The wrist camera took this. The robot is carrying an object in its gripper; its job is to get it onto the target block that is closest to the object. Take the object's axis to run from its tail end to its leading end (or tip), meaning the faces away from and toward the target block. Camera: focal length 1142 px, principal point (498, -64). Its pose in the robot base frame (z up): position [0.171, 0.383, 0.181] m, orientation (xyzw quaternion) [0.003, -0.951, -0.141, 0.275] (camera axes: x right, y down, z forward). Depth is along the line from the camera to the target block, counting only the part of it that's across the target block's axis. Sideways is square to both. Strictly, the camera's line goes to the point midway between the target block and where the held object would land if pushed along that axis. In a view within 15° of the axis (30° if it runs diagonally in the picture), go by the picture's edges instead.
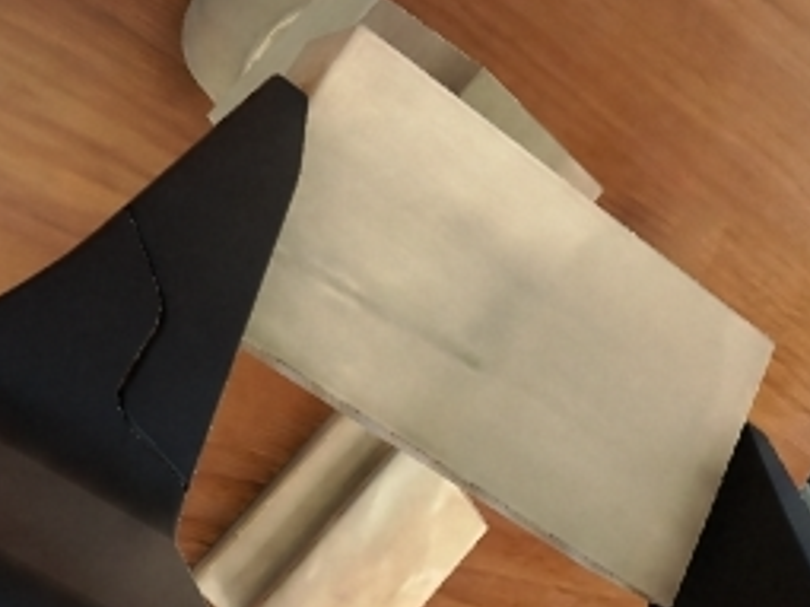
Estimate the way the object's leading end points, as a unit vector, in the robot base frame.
[-0.01, 0.44, -0.90]
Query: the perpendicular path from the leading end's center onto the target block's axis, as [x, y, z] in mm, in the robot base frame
[-11.4, 0.2, 0.0]
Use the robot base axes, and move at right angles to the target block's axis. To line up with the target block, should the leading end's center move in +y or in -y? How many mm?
+y, 0.2 mm
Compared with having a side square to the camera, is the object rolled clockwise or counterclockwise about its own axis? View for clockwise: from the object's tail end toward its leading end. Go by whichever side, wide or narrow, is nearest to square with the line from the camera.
Clockwise
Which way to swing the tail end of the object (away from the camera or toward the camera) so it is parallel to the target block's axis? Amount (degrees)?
Away, 21°
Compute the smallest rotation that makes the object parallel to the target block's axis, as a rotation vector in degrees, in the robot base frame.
[-26, -1, 0]
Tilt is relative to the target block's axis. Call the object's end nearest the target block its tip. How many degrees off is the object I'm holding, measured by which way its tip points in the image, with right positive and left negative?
-16°
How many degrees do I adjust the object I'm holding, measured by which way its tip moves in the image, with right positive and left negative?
16°
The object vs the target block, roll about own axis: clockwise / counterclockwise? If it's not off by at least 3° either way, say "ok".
ok
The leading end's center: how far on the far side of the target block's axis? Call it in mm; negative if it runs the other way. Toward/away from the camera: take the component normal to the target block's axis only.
-7.7
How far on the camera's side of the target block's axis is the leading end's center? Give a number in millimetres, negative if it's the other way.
7.7
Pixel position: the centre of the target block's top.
(471, 223)
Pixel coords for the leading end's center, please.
(453, 310)
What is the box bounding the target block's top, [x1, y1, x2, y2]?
[311, 64, 608, 368]
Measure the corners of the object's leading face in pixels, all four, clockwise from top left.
(308, 37), (695, 329), (591, 572), (141, 285)
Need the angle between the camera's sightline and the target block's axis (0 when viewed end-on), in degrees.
43°
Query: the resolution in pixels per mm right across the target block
8.2
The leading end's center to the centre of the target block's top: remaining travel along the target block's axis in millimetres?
15.5 mm
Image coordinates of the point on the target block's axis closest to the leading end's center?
(540, 287)
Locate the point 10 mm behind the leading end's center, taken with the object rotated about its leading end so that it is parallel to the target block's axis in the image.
(501, 363)
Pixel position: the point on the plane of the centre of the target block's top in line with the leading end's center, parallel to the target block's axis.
(389, 241)
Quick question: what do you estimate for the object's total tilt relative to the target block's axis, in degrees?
26°
